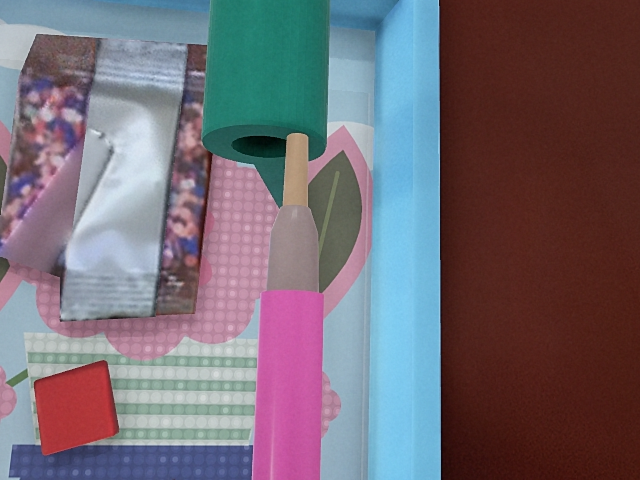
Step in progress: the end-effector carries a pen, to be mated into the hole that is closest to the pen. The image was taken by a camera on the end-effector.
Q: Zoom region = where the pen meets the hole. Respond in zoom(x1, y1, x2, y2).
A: zoom(120, 40, 500, 420)
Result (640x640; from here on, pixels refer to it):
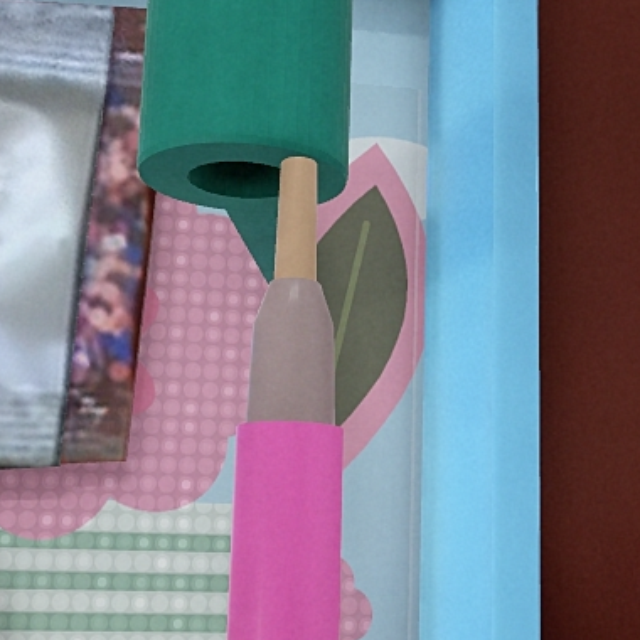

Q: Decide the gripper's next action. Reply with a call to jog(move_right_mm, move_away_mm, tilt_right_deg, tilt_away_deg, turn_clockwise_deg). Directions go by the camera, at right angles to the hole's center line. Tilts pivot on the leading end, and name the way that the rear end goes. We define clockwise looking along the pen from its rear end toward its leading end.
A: jog(-4.2, 10.1, 0, 4, 0)
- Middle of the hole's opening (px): [243, 180]
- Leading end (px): [299, 164]
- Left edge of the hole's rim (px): [186, 177]
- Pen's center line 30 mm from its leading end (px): [284, 598]
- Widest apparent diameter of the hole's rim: 113 px
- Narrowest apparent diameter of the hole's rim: 37 px
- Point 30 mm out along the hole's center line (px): [226, 551]
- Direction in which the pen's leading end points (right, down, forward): [0.02, -0.98, 0.22]
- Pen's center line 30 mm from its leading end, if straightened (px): [284, 595]
